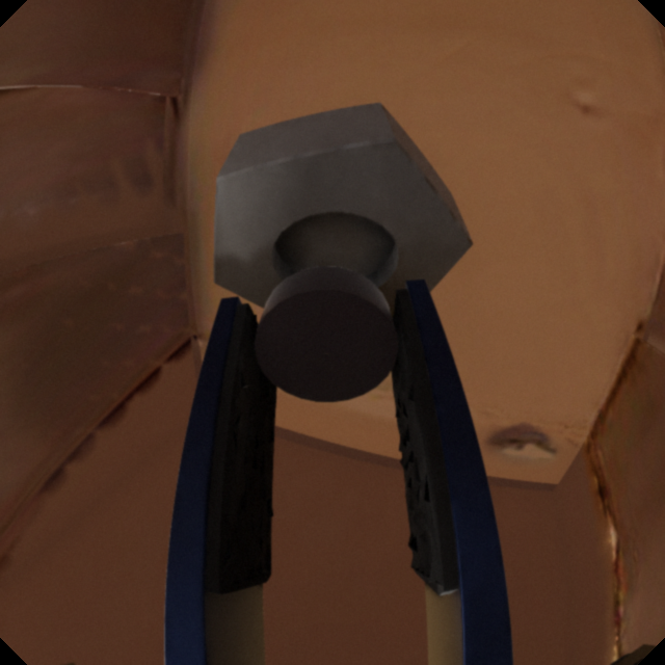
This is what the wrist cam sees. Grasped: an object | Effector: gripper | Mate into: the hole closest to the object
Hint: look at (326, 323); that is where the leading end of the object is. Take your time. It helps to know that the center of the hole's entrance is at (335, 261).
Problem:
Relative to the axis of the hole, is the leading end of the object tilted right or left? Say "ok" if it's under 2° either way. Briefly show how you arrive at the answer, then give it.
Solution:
Leading end at (326, 323)
10 mm back along its center line: (326, 352)
If it were straight, that would be at (326, 365)
The difference has a component of 0.3 px left
At about 5.03 px/mm, that's 0.3 / 5.03 = 0.1 mm
Its rear end leans asin(0.1 / 10) = 1° that way, so its leading end points right
Answer: ok
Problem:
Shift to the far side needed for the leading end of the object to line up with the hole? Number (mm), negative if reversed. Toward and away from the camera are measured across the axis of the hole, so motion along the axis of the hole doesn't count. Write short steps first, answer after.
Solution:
Leading end at (326, 323), hole at (335, 261)
Gap along the axis ≈ 18.5 mm
Pushed straight in, it lands at (327, 261)
Its miss has a component of 0.5 px to the near side
Scale that way ≈ 2.66 px/mm
Offset = 0.5 / 2.66 = 0.2 mm
Answer: 0.2
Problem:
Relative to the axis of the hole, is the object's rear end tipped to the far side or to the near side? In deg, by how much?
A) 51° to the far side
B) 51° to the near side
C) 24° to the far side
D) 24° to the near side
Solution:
D
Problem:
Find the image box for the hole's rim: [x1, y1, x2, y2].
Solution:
[271, 211, 398, 299]
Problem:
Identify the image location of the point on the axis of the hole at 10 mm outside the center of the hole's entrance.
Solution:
(335, 293)
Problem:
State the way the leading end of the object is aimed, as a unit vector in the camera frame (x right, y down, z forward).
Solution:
[0.00, -0.59, 0.81]
